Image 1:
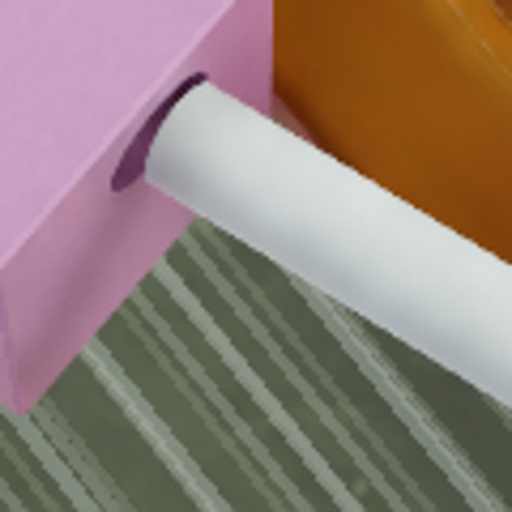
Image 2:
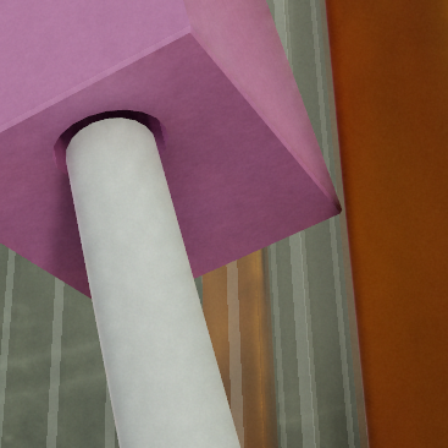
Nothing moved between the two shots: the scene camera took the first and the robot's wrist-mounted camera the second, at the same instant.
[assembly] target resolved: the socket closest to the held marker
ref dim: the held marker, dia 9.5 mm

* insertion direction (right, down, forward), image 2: [-0.21, -0.81, 0.54]
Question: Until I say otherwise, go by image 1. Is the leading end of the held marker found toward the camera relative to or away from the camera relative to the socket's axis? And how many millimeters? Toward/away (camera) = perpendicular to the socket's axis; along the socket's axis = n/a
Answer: toward, 1.3 mm
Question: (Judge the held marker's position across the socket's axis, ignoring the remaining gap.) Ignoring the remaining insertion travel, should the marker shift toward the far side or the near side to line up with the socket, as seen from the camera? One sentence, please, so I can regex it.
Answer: It should shift toward the far side.
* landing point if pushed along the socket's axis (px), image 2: [108, 138]
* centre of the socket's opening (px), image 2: [110, 147]
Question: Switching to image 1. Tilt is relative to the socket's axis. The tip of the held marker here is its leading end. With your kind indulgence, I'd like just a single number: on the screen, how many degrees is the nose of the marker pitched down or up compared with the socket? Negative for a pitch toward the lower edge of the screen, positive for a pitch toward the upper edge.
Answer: -6°
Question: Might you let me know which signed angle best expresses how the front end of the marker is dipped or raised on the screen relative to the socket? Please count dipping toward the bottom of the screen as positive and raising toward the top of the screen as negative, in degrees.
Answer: +6°
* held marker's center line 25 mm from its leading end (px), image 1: [430, 287]
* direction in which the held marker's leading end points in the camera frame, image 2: [-0.21, -0.71, 0.67]
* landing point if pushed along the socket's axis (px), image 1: [163, 120]
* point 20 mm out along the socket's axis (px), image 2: [147, 312]
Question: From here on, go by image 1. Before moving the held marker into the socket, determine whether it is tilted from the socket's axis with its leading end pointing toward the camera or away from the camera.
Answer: away
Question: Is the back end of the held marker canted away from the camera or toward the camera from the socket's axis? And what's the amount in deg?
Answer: toward, 7°
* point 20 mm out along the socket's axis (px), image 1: [348, 279]
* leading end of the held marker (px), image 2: [111, 152]
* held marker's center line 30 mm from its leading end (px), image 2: [168, 397]
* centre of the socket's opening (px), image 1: [159, 131]
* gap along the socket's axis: 1.7 mm
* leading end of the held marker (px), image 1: [179, 133]
